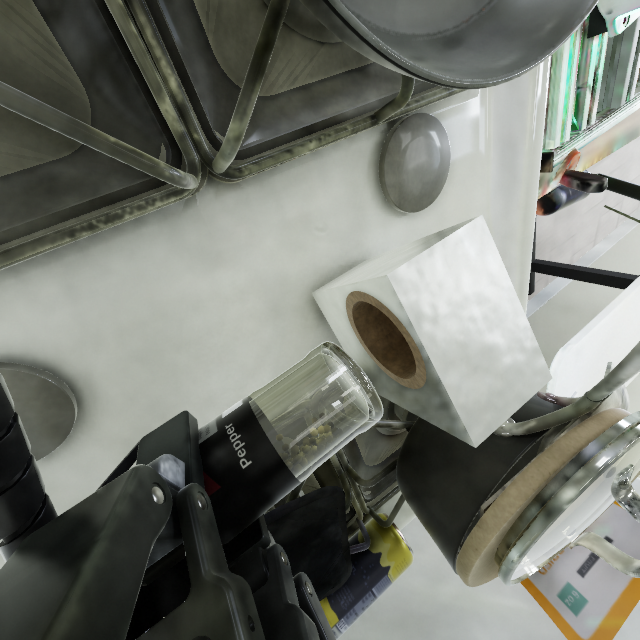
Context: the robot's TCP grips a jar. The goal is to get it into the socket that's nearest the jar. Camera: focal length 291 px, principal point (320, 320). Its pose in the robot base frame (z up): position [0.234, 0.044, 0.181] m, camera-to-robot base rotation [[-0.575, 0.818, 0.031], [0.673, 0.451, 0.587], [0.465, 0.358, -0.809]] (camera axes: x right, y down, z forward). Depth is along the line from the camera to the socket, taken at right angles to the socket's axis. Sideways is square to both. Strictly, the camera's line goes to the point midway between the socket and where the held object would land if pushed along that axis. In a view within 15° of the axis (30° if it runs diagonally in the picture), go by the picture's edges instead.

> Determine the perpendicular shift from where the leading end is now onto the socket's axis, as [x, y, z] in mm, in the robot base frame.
[-0.5, -0.9, -8.4]

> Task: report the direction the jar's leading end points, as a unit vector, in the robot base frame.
[-0.90, 0.44, -0.01]

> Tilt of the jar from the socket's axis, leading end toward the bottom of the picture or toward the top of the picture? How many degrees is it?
1.1 degrees up

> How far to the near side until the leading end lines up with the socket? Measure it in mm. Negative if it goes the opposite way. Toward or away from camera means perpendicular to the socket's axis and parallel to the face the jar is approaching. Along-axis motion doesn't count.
-5

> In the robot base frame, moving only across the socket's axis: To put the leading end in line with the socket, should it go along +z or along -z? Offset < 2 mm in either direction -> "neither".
-z

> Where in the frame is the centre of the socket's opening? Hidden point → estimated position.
(380, 340)

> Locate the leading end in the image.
(354, 376)

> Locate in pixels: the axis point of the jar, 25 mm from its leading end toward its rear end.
(311, 408)

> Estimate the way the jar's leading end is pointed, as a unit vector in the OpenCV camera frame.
[0.81, -0.54, 0.24]

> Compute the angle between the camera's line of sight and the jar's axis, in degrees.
76.9

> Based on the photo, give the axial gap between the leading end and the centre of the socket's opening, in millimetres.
23

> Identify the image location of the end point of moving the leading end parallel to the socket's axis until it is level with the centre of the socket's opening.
(392, 349)
